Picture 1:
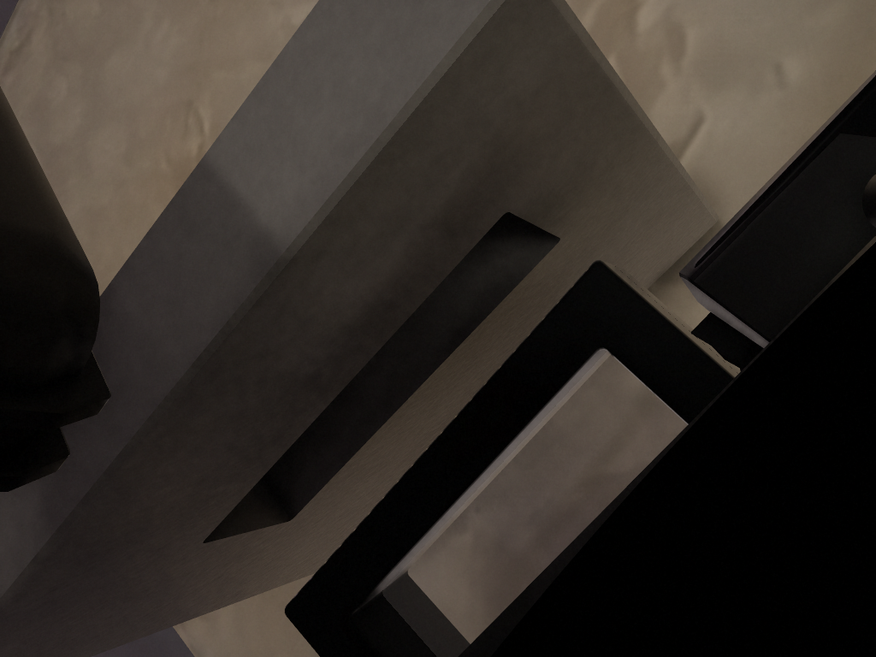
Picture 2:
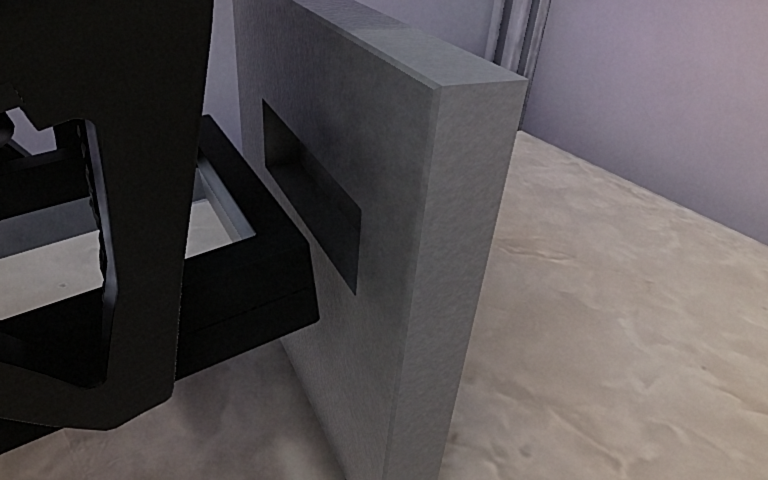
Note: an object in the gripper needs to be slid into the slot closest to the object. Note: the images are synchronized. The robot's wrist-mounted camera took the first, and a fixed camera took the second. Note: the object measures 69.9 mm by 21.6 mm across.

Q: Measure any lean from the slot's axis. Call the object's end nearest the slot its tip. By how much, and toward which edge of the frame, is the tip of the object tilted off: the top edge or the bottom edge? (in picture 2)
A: 8° toward the top edge
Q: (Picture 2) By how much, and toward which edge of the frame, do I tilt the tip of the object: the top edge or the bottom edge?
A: 8° toward the bottom edge
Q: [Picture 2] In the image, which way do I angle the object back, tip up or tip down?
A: Tip down
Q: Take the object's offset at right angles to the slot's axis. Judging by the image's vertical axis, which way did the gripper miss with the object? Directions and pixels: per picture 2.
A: Down
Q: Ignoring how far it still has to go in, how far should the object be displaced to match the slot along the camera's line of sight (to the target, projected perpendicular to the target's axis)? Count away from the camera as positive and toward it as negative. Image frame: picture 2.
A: +2.9 mm
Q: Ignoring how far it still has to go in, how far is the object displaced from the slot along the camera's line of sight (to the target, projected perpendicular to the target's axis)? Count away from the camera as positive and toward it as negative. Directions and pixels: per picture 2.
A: -2.9 mm
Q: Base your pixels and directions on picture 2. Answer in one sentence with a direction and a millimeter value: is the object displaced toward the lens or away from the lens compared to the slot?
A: It is displaced 2.9 mm toward the lens.
